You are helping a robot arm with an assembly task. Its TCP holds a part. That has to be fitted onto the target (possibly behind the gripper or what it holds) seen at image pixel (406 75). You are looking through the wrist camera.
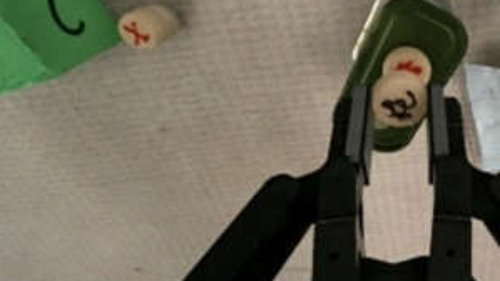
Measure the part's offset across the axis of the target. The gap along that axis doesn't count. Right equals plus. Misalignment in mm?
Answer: -3 mm
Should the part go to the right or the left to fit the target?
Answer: It should go to the right.
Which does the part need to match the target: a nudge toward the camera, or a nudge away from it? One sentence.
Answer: It needs a nudge away from the camera.
